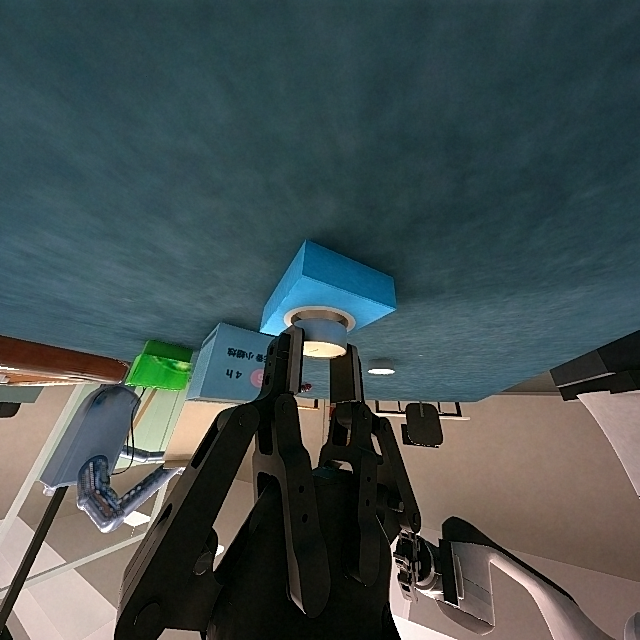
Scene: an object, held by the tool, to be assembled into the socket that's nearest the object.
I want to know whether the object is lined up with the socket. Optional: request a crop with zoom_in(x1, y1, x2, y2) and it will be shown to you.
zoom_in(260, 270, 380, 390)
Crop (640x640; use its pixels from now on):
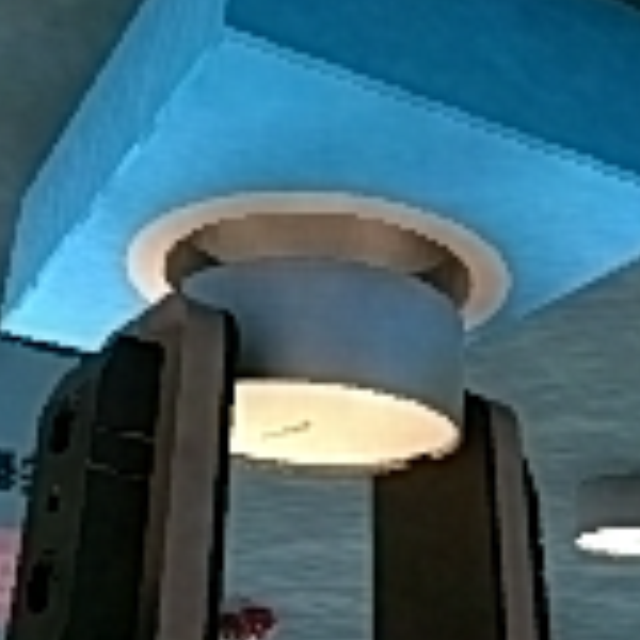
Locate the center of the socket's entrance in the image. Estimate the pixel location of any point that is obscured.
[317, 284]
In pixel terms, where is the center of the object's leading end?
[314, 319]
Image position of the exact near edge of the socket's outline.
[321, 212]
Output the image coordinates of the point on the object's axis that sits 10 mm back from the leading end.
[309, 393]
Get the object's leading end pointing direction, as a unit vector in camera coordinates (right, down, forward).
[0.06, -0.90, 0.42]
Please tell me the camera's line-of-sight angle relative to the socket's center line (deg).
65.8
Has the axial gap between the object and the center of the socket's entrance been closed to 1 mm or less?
no
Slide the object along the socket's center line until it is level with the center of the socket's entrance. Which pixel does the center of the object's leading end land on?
[316, 290]
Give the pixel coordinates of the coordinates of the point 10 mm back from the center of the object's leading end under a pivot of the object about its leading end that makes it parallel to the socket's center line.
[310, 393]
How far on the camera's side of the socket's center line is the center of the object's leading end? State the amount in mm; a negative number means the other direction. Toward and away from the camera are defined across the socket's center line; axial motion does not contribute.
-1.9
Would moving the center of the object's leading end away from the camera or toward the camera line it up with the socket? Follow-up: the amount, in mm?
1.9 mm toward
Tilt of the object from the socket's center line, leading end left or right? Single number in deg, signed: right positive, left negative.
0.3
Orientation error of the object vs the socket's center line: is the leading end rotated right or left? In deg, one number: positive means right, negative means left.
0.3
